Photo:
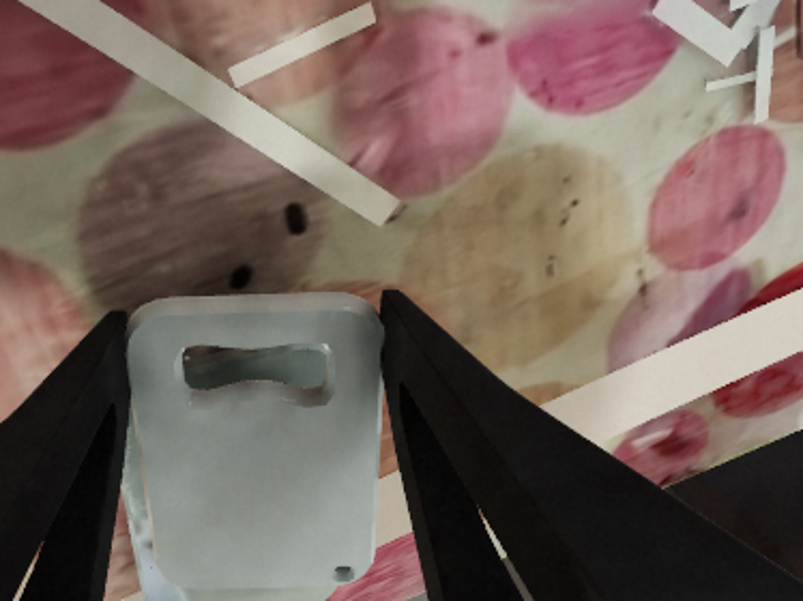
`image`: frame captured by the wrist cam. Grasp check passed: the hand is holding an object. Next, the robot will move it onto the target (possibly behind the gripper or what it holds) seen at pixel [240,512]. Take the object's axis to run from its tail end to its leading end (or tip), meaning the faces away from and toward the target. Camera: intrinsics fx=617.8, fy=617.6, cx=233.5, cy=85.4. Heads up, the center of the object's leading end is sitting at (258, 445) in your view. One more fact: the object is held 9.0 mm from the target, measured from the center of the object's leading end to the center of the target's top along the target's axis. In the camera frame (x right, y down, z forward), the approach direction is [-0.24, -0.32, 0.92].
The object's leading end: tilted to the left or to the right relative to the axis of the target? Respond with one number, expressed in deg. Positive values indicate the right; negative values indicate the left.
14.3
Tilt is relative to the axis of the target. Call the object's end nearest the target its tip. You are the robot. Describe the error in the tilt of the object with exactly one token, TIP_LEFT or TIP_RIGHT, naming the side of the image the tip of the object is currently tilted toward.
TIP_RIGHT
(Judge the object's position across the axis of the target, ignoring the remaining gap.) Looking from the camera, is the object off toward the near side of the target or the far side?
Near side
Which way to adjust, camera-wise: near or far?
Far.
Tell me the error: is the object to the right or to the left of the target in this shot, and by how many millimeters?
To the right, 7 millimeters
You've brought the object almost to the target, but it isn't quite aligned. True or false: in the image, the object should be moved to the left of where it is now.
True
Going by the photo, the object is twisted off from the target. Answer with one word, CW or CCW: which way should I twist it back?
CCW
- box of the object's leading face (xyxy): [120, 285, 383, 570]
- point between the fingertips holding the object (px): (253, 326)
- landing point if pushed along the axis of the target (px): (247, 408)
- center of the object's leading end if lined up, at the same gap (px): (251, 552)
